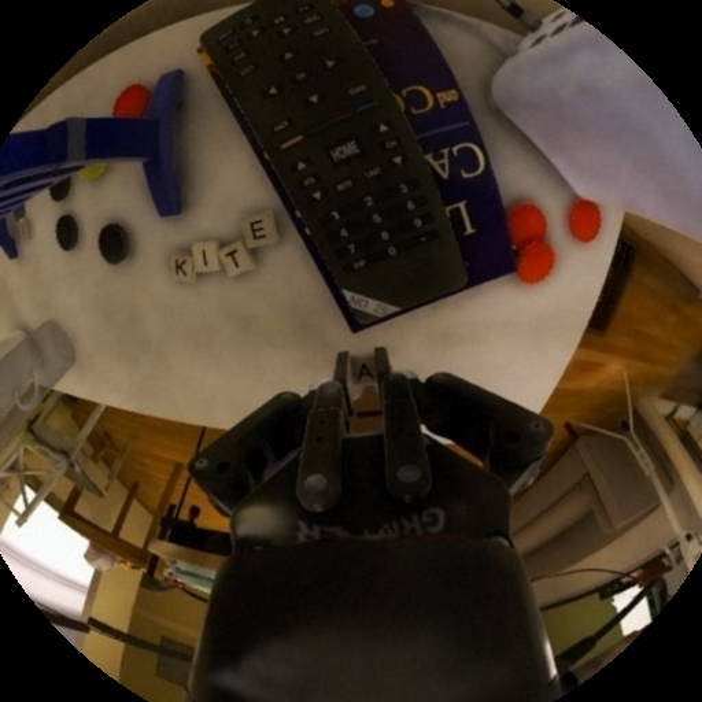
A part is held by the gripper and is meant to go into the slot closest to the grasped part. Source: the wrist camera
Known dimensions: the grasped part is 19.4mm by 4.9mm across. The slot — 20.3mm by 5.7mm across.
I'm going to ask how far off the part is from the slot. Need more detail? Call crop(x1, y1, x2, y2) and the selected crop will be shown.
crop(290, 300, 430, 440)
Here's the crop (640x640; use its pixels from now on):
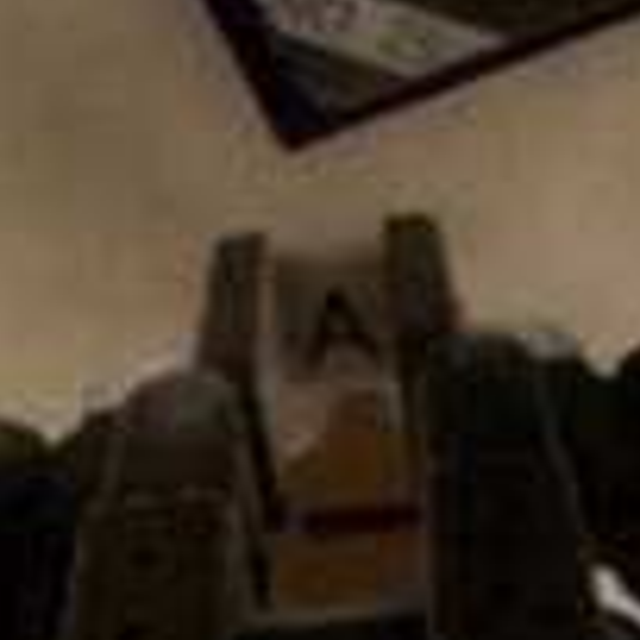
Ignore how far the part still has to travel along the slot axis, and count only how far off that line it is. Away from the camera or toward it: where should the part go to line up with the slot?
Away from it
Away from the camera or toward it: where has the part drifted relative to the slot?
Toward it
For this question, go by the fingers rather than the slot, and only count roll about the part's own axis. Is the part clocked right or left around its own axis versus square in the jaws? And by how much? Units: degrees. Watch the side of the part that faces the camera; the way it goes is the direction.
0°
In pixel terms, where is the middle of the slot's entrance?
[365, 519]
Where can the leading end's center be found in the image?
[347, 376]
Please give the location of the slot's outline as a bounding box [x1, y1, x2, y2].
[300, 499, 431, 539]
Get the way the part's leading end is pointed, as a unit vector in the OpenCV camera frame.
[0.15, 0.88, 0.45]
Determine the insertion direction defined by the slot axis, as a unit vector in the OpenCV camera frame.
[0.14, 0.82, 0.56]
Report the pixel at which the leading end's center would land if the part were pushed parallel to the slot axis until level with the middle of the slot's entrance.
[369, 540]
